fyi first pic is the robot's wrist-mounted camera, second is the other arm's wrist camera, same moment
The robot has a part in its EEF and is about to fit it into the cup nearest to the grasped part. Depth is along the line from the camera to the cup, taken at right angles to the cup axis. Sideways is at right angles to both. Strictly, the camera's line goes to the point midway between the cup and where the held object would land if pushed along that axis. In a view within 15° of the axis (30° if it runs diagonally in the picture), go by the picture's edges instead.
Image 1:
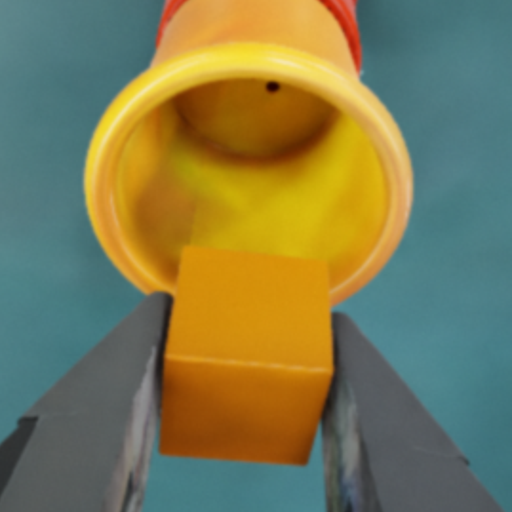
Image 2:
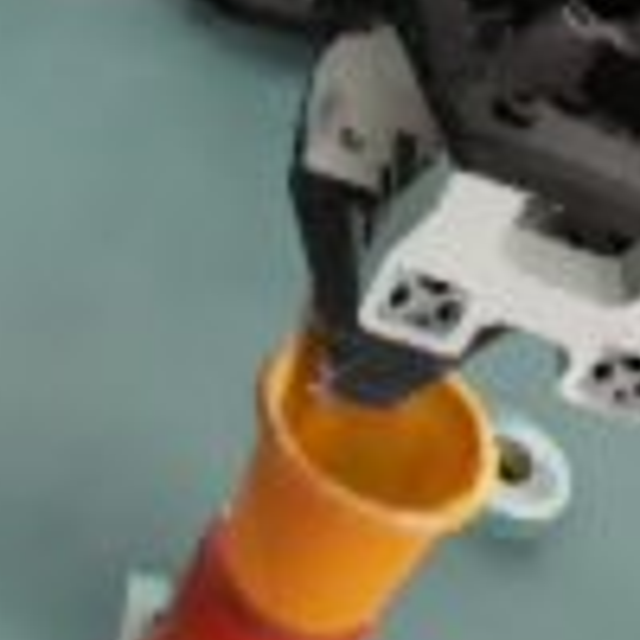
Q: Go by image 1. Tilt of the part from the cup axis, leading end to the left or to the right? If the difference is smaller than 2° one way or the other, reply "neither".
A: neither
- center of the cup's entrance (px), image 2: (382, 418)
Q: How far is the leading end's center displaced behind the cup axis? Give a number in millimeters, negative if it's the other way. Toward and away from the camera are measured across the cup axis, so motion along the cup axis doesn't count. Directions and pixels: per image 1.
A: 12.7
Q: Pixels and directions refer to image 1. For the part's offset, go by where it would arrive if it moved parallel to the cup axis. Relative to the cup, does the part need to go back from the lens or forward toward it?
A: Forward toward the lens, 12.7 mm.
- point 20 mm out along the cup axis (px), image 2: (412, 363)
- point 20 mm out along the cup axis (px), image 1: (247, 278)
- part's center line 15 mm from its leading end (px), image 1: (244, 367)
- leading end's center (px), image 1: (248, 302)
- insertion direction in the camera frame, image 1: [-0.05, -0.57, 0.82]
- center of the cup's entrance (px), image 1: (249, 209)
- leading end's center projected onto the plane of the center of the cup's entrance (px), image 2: (330, 405)
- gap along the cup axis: 11.0 mm
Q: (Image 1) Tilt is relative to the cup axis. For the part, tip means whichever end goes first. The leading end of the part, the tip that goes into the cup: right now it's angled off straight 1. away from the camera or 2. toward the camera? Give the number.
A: 2
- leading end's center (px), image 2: (345, 375)
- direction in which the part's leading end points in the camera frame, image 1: [-0.02, -0.64, 0.77]
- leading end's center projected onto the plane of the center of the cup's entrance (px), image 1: (250, 264)
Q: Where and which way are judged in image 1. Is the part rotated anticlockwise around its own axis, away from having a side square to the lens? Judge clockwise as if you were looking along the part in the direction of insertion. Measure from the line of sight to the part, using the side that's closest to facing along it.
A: no
